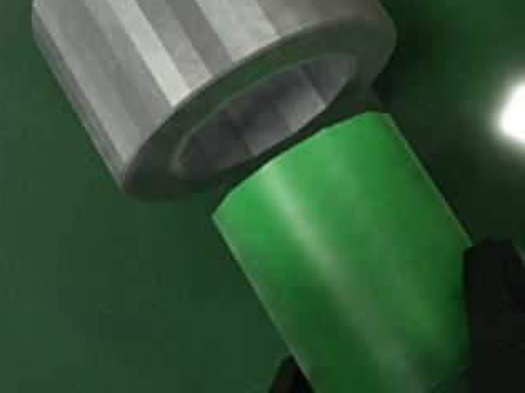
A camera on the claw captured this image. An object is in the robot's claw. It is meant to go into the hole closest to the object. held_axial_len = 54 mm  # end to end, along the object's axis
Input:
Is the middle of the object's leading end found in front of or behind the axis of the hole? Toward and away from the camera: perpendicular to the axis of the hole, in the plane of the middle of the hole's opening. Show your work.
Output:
Leading end at (301, 169), hole at (266, 119)
Gap along the axis ≈ 16.1 mm
Pushed straight in, it lands at (266, 112)
Its miss has a component of 5.9 px toward the viewer
Scale that way ≈ 1.29 px/mm
Offset = 5.9 / 1.29 = 4.6 mm
Final answer: In front

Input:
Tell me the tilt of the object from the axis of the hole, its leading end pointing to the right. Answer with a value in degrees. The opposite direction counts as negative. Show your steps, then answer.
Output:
Leading end at (301, 169)
50 mm back along its center line: (417, 356)
If it were straight, that would be at (418, 356)
The difference has a component of 1.2 px to the left
At about 4.49 px/mm, that's 1.2 / 4.49 = 0.3 mm
Its rear end leans asin(0.3 / 50) = 0° that way
Final answer: 0

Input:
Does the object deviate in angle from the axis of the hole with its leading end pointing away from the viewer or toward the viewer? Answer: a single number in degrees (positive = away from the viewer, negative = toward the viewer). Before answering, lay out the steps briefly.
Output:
If it were straight, the object would be seen about 78° from end-on
It's seen about 78° from end-on
Its rear end leans 78 - 78 = 0°
Final answer: 0
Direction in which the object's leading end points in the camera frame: [-0.52, -0.84, 0.13]
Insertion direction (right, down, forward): [-0.53, -0.84, 0.14]
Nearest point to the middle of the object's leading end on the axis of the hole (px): (300, 174)
